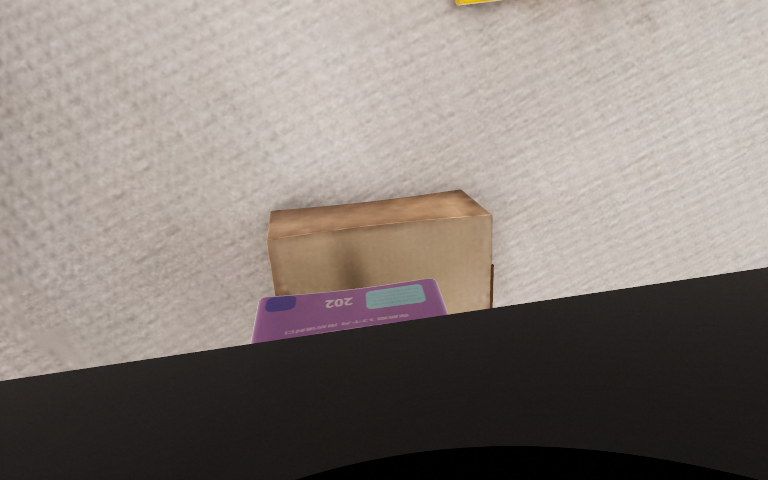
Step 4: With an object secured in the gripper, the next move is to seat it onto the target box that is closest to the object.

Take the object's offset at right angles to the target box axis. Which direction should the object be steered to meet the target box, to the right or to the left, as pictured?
It should be steered to the right.
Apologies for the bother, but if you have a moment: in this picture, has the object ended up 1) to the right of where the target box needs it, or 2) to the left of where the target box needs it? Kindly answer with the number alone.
2
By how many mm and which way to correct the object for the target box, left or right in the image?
18.3 mm right
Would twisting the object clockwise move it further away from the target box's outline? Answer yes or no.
No
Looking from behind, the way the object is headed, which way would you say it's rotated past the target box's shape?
Counterclockwise.
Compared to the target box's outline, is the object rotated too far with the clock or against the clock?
against
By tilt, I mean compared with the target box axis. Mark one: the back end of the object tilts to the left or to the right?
left
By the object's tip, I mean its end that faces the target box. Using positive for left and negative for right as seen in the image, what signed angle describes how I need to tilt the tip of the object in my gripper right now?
4°
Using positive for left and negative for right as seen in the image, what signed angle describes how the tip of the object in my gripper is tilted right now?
-4°
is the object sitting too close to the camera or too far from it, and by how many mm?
too close to the camera, 16.7 mm
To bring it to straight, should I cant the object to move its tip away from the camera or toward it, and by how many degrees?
Tip away from the camera, 4°
